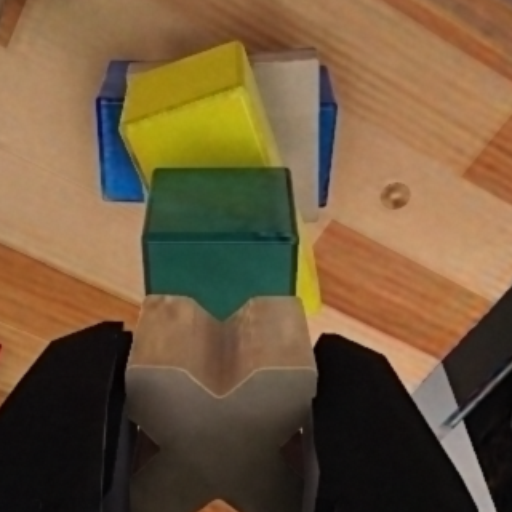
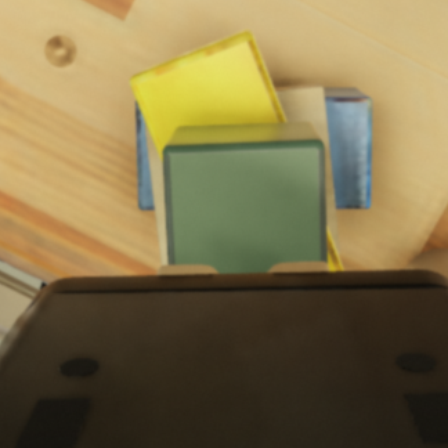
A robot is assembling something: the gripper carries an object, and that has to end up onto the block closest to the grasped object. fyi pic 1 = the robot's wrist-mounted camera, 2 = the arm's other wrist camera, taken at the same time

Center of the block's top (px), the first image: (220, 301)
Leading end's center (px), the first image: (220, 366)
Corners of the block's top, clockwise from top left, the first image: (139, 237), (300, 237), (292, 359), (148, 359)
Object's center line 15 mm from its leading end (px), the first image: (219, 413)
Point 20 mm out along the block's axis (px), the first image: (219, 366)
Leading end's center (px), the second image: (244, 335)
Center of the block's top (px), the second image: (246, 221)
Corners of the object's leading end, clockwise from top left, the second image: (157, 263), (329, 259), (326, 402), (166, 405)
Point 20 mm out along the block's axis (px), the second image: (245, 250)
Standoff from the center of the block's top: 31.8 mm
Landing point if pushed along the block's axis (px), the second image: (245, 273)
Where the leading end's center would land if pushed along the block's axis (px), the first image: (222, 259)
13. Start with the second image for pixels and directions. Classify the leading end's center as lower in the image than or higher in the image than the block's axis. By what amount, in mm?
9.7 mm lower
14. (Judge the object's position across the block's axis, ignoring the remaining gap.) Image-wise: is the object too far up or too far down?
Too far down
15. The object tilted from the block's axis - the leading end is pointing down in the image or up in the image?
Up
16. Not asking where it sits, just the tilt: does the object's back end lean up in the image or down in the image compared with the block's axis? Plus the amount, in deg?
13.1° down
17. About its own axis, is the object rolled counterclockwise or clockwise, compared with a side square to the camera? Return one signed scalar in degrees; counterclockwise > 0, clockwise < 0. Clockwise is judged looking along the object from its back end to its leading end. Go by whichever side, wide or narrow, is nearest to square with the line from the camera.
+0.8
